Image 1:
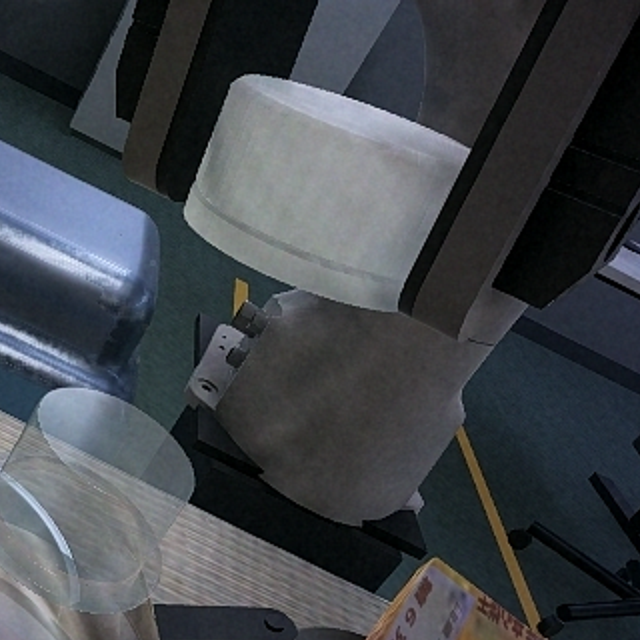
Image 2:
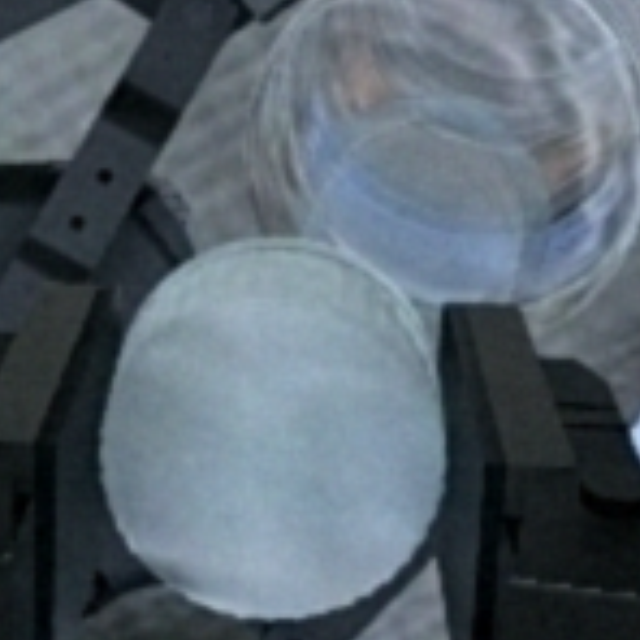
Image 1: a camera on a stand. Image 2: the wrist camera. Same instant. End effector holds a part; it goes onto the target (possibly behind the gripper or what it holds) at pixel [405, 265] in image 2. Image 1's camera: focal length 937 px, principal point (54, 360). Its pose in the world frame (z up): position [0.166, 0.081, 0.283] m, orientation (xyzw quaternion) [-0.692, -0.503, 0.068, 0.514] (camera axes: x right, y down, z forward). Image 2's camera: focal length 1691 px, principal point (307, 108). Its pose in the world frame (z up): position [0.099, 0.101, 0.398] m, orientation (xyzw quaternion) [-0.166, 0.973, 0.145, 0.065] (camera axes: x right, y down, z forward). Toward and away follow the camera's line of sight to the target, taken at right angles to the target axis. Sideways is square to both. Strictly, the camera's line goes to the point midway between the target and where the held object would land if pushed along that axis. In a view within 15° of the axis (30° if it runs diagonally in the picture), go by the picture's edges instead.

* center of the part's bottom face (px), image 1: (305, 251)
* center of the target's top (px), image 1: (117, 443)
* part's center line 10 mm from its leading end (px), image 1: (341, 172)
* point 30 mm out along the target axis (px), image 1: (225, 266)
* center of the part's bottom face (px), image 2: (277, 392)
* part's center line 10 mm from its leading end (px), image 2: (272, 435)
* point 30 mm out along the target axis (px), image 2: (369, 371)
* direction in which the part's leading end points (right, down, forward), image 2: [0.02, -0.21, 0.98]
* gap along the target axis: 37.5 mm
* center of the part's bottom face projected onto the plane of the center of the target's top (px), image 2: (339, 256)
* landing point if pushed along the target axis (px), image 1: (155, 480)

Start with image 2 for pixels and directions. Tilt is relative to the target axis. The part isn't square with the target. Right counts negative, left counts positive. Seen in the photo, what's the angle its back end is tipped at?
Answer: -7.2°

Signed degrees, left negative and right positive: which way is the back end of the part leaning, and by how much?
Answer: +7.2°

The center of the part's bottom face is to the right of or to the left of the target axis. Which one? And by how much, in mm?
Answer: 7.4 mm left

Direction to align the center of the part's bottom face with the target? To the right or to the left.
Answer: right

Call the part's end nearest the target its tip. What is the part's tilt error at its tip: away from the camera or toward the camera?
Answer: The tip is off by 5.8° away from the camera.

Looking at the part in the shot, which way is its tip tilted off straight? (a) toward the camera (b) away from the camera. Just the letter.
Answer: b
